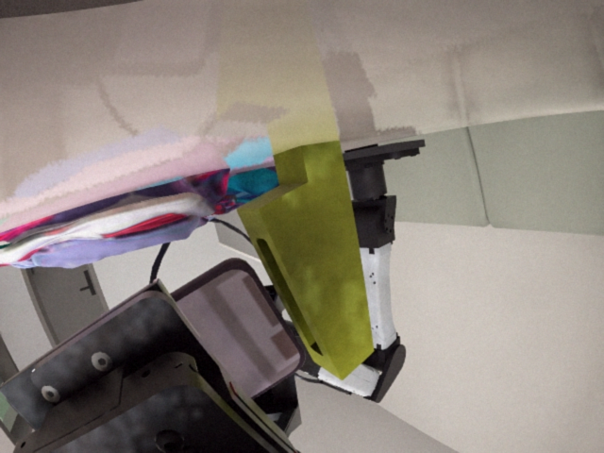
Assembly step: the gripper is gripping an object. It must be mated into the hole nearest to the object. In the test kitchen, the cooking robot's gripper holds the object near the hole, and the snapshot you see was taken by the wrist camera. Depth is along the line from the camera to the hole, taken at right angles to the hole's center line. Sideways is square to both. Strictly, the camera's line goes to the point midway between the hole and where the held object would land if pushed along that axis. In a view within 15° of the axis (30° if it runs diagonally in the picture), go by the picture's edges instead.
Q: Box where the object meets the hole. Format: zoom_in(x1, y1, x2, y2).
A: zoom_in(150, 190, 370, 410)
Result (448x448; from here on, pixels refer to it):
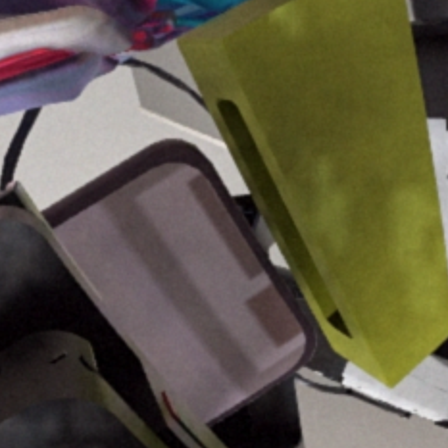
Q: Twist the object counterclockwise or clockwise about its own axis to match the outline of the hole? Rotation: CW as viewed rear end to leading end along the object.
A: Clockwise
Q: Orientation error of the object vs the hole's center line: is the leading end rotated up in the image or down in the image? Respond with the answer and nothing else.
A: Down
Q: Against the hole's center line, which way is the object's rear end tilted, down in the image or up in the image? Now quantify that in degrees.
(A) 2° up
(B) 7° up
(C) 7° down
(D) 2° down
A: A
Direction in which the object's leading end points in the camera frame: [0.82, -0.50, 0.29]
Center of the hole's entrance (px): [287, 230]
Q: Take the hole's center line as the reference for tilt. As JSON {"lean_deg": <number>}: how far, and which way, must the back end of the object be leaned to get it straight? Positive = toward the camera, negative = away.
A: {"lean_deg": 10}
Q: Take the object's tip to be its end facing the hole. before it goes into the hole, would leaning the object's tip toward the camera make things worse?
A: yes
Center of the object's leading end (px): [261, 247]
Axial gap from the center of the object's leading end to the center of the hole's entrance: 9 mm
